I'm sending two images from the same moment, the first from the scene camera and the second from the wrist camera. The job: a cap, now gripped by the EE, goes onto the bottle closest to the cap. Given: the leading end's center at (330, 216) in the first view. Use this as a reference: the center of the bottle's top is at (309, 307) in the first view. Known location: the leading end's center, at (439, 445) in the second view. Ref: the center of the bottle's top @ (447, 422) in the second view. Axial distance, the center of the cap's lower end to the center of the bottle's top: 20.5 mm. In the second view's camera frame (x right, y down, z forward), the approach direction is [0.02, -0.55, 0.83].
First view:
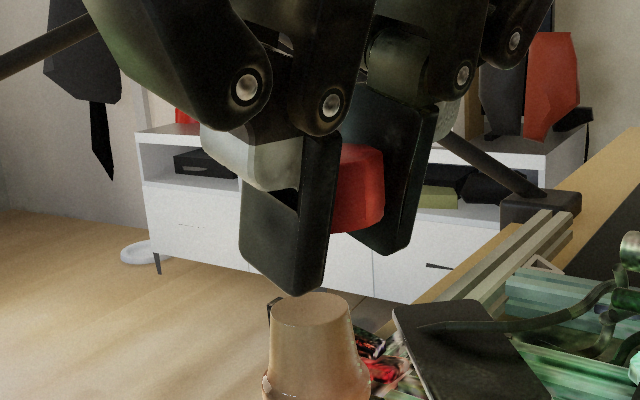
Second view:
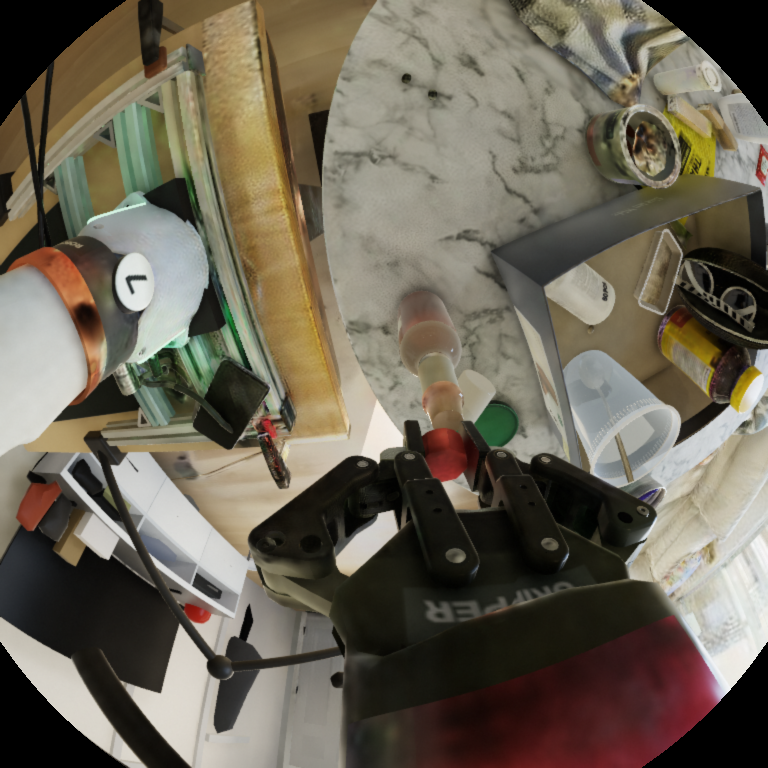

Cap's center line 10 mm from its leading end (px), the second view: (442, 460)
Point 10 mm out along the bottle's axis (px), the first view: (305, 267)
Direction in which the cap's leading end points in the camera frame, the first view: [0.07, 0.96, 0.28]
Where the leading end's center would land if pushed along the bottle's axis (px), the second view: (435, 420)
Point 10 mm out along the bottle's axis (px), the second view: (450, 434)
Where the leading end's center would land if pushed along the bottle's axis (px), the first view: (335, 298)
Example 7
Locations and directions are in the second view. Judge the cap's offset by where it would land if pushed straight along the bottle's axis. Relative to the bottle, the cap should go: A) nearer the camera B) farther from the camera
B
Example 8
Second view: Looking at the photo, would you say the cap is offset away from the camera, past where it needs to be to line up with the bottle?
No
